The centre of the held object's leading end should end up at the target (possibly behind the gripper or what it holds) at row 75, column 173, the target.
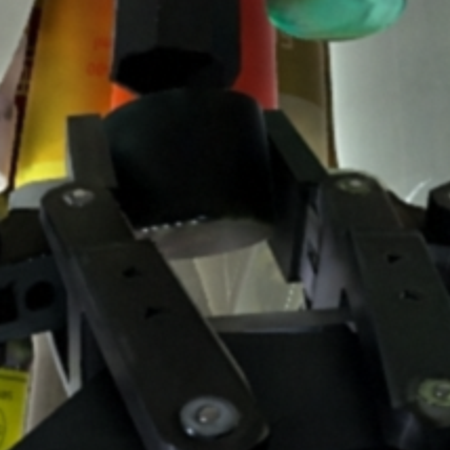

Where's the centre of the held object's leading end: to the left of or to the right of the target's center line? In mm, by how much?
right, 1.8 mm
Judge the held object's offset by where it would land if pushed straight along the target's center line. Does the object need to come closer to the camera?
No.
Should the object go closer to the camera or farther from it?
Farther
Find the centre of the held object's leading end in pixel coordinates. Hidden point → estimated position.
(180, 121)
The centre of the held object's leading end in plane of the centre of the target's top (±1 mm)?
no
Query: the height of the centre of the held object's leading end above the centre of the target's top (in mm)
11.1 mm
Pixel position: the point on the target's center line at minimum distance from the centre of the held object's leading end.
(171, 124)
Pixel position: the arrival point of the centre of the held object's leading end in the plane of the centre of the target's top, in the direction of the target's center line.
(182, 72)
